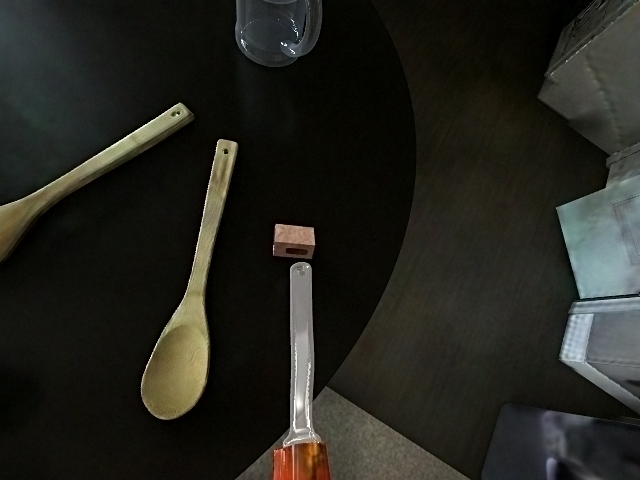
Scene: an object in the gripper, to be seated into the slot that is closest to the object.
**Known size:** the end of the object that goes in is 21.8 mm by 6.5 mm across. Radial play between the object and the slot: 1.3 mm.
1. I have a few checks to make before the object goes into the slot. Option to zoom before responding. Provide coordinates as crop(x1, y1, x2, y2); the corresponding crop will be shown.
crop(220, 230, 330, 340)
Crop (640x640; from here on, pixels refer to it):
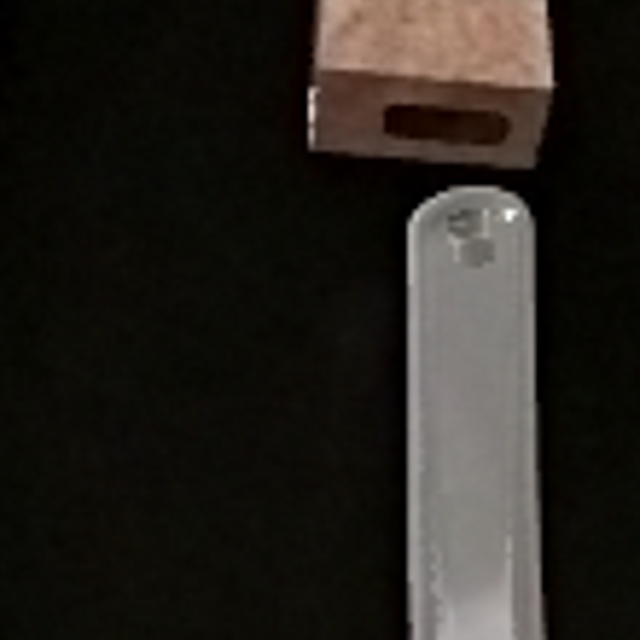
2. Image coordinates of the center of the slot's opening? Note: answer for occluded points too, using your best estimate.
(445, 125)
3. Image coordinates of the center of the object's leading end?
(470, 195)
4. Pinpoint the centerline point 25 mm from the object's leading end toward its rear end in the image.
(472, 288)
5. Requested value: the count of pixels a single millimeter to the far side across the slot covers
3.9
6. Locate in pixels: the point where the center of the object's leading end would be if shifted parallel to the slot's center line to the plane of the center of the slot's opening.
(467, 125)
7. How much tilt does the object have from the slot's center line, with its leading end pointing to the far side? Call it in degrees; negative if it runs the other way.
7
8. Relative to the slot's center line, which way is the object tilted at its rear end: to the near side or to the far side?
Near side
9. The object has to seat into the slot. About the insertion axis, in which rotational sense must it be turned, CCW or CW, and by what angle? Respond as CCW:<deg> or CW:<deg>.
CW:16
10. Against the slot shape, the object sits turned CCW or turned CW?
CCW
